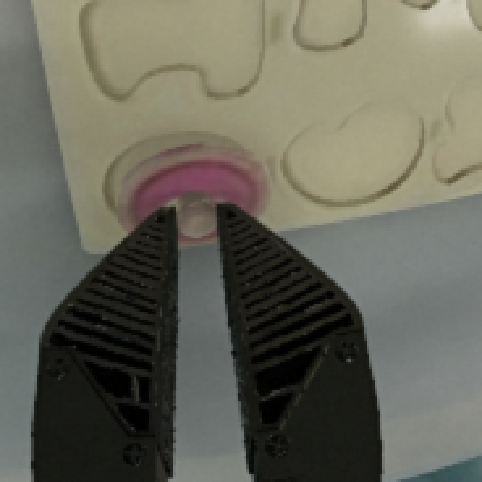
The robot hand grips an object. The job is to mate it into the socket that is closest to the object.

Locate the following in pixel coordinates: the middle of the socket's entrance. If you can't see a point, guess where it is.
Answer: (180,186)
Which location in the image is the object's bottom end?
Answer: (194,196)
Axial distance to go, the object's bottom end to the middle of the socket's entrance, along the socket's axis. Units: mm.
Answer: 5.3 mm
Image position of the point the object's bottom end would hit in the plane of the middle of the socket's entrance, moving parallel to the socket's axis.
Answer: (191,184)
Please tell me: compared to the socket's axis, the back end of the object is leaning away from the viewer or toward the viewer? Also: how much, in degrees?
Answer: 3° away
